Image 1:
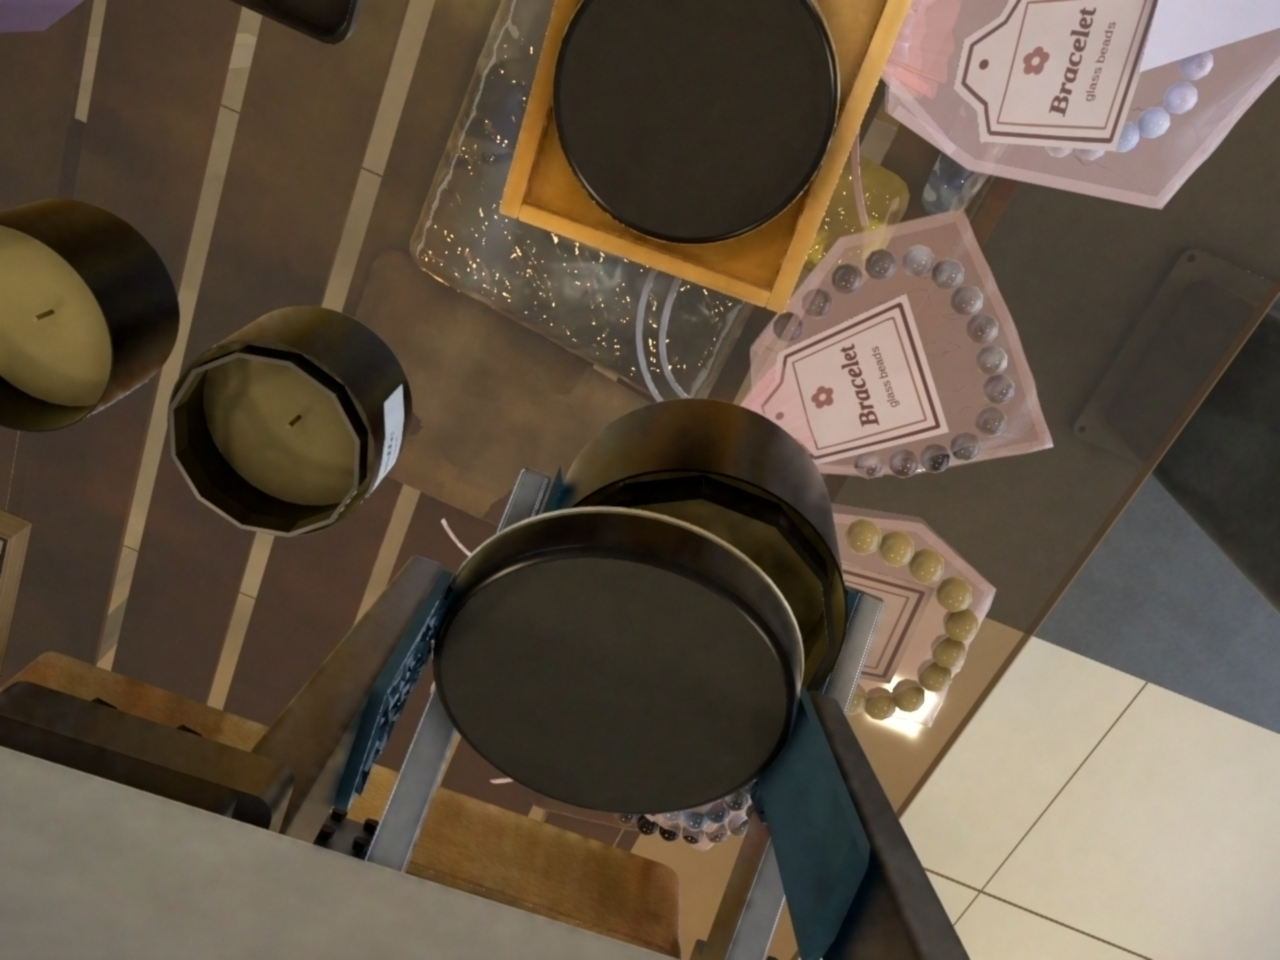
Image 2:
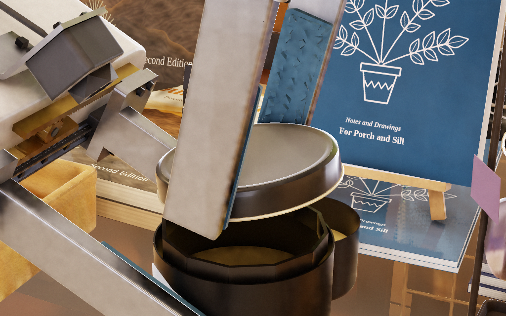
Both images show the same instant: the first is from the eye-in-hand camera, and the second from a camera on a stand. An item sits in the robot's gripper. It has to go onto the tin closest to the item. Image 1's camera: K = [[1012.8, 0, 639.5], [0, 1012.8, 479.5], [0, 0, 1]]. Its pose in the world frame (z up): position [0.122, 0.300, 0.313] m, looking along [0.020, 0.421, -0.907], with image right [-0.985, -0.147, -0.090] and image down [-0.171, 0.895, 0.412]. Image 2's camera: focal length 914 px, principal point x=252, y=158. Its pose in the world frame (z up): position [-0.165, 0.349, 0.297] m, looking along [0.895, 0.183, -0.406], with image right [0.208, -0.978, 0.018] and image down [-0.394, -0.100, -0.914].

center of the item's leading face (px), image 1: x=619, y=655
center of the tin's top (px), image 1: x=682, y=629
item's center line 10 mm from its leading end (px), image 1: x=611, y=694
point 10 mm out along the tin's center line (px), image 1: x=679, y=658
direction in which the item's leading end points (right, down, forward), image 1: [0.13, -0.54, 0.83]
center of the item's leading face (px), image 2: x=250, y=180
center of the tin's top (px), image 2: x=243, y=224
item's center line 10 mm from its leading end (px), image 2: x=246, y=154
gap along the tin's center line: 12.0 mm
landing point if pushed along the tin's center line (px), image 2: x=249, y=210
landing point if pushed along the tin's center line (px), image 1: x=625, y=620
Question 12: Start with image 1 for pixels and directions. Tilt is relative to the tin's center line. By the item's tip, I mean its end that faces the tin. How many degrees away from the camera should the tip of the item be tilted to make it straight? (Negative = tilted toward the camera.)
9.0°
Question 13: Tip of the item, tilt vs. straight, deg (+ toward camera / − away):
9.0°
